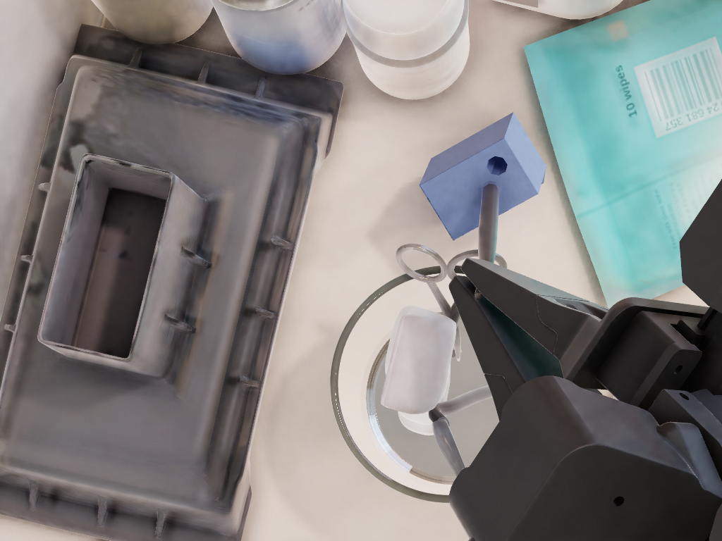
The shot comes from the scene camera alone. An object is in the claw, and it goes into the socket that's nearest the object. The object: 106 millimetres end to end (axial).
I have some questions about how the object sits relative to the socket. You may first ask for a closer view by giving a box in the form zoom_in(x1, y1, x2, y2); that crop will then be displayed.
zoom_in(440, 140, 540, 240)
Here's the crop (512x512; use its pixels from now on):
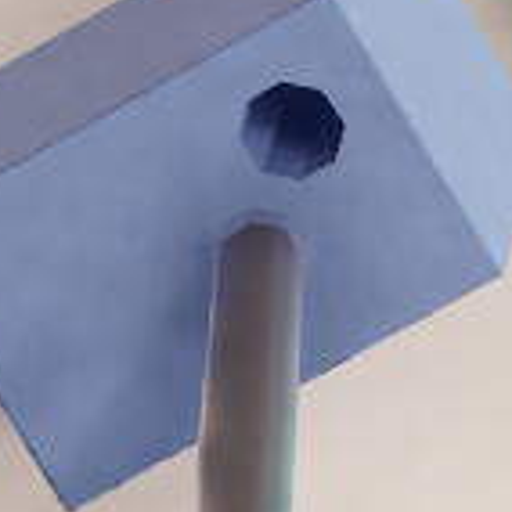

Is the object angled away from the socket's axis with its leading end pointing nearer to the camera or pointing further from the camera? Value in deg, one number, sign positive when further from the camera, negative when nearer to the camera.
-1

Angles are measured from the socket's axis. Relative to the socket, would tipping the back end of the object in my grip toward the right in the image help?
No

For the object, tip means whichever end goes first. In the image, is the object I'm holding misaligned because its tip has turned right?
No

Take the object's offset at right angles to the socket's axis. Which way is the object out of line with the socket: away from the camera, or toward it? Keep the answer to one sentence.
It is out of line away from the camera.

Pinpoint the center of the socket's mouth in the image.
(292, 130)

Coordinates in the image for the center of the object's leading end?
(259, 244)

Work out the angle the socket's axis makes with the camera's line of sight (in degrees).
16°

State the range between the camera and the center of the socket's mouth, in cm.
85.3 cm

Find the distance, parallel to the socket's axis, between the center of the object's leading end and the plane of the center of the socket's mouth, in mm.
4.2 mm

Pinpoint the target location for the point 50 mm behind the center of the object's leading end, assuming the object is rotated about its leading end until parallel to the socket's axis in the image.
(183, 461)

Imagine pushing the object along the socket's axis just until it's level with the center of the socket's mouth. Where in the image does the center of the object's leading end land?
(264, 227)
